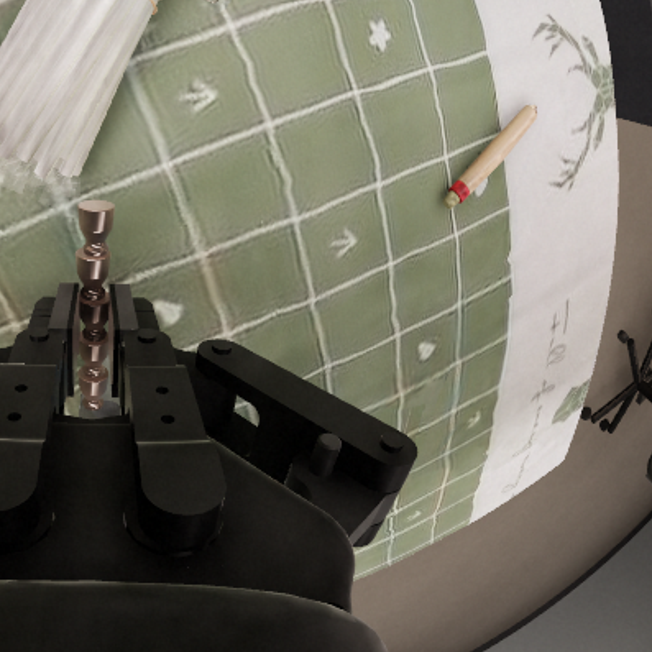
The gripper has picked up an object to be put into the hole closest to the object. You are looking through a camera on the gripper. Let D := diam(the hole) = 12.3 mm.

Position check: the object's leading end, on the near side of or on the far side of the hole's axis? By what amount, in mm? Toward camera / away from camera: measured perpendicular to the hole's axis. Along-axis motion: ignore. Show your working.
Leading end at (93, 404), hole at (106, 409)
Gap along the axis ≈ 3.7 mm
Pushed straight in, it lands at (92, 411)
Its miss has a component of 3.8 px to the near side
Scale that way ≈ 1.58 px/mm
Offset = 3.8 / 1.58 = 2.4 mm
=> Near side, 2.4 mm

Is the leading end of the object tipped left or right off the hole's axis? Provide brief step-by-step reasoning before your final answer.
Leading end at (93, 404)
50 mm back along its center line: (94, 290)
If it were straight, that would be at (106, 288)
The difference has a component of 11.6 px left
At about 2.98 px/mm, that's 11.6 / 2.98 = 3.9 mm
Its back end leans asin(3.9 / 50) = 4° that way, so its leading end points right
=> Right

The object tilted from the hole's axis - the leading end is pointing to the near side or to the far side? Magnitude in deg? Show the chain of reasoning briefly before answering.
Leading end at (93, 404)
50 mm back along its center line: (94, 290)
If it were straight, that would be at (106, 288)
The difference has a component of 2.9 px to the near side
At about 1.23 px/mm, that's 2.9 / 1.23 = 2.4 mm
Its back end leans asin(2.4 / 50) = 3° that way, so its leading end points to the far side
=> Far side, 3 degrees
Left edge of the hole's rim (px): (91, 407)
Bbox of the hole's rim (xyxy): [91, 400, 122, 419]
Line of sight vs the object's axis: 49 degrees
